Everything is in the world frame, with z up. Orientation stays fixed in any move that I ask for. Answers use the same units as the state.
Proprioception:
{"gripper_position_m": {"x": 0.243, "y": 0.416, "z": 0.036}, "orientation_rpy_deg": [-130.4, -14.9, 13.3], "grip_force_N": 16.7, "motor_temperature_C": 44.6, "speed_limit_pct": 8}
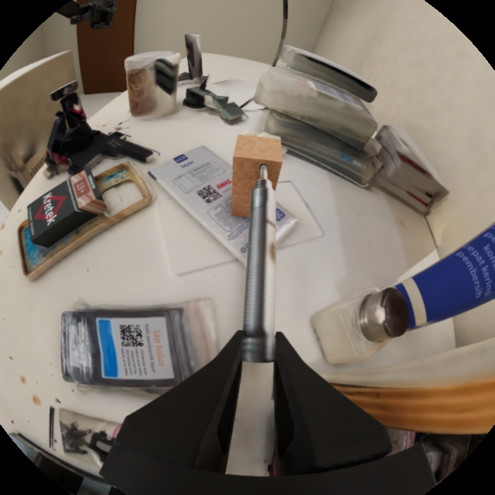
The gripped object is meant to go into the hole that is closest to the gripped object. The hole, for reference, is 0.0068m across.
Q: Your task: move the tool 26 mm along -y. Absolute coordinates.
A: {"x": 0.243, "y": 0.390, "z": 0.036}
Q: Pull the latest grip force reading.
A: 16.7 N
